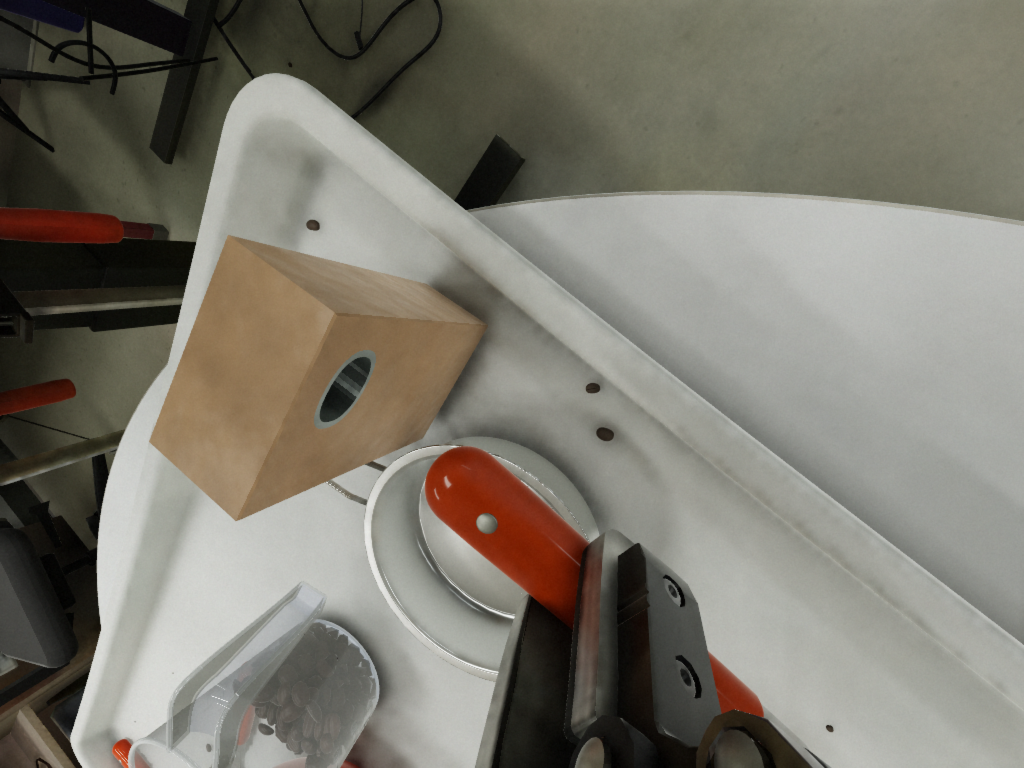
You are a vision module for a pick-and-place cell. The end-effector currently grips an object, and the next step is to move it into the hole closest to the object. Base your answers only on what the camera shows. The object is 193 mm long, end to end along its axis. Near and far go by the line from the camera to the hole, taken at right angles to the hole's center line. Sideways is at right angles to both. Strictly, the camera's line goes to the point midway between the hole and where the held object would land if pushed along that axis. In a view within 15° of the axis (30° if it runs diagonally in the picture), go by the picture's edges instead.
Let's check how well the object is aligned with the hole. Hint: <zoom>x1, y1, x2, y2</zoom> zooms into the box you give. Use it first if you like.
<zoom>230, 190, 710, 670</zoom>
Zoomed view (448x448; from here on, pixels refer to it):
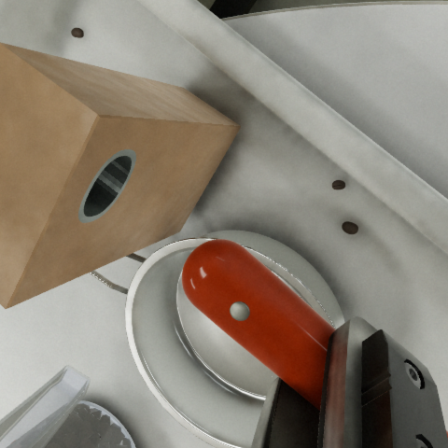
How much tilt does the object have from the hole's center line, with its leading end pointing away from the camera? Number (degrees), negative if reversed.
-11
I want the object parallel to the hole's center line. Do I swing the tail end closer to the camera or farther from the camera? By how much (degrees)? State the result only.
11° closer
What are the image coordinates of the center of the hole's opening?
(108, 186)
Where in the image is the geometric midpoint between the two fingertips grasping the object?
(344, 378)
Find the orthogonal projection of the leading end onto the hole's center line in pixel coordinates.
(195, 253)
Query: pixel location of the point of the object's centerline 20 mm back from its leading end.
(256, 308)
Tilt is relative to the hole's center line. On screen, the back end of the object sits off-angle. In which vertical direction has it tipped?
Down
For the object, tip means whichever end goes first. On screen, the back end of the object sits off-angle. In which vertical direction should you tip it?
Up
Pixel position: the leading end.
(191, 252)
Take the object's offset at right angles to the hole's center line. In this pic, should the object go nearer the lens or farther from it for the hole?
Farther
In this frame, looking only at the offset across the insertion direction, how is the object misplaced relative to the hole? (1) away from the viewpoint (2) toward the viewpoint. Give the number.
2
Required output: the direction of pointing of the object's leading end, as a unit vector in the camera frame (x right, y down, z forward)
[-0.76, -0.65, 0.02]
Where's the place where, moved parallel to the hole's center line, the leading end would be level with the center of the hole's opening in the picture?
(100, 182)
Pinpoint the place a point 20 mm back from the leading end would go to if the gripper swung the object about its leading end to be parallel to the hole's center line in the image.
(260, 305)
